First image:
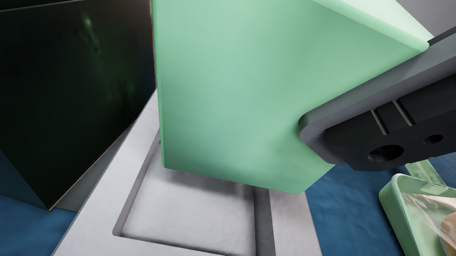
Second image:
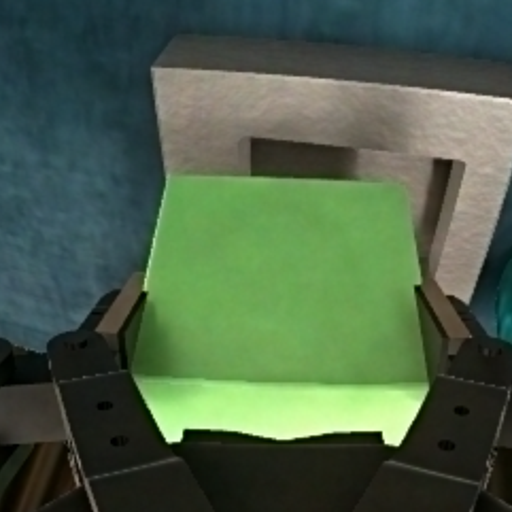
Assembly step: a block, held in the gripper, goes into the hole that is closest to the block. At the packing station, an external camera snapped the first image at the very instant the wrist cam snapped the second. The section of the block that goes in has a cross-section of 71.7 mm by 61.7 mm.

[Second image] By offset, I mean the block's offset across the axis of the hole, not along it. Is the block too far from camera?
No
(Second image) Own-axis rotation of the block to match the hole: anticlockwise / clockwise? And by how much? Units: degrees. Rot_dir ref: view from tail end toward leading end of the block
0.7° anticlockwise
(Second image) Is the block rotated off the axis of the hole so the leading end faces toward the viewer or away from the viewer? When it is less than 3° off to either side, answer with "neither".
Toward
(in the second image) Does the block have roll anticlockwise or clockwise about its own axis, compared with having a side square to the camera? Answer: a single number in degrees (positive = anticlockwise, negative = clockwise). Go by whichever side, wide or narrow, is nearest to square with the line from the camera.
2.0
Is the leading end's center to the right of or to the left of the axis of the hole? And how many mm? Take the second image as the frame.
19 mm left
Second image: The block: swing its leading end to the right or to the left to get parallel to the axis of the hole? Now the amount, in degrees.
5.9° right
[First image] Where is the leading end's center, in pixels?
(236, 123)
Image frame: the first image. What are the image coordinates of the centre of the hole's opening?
(210, 170)
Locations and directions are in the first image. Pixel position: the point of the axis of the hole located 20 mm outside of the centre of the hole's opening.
(222, 145)
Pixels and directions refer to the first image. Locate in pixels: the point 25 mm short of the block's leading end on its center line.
(250, 86)
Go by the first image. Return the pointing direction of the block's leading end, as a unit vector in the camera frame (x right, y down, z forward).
[-0.22, 0.66, 0.71]
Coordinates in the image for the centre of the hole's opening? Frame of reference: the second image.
(343, 223)
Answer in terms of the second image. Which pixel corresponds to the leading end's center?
(284, 242)
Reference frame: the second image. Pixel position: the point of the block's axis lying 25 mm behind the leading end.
(279, 305)
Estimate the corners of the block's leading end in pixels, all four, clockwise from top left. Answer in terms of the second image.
(165, 169), (406, 180), (378, 298), (188, 289)
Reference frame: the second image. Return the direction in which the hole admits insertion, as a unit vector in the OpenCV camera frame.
[0.14, -0.62, 0.77]
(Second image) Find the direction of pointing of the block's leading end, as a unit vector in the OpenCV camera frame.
[0.04, -0.70, 0.71]
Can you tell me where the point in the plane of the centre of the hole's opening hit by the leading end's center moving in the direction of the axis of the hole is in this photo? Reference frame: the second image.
(292, 203)
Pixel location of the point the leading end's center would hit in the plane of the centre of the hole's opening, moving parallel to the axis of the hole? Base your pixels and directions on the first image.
(225, 147)
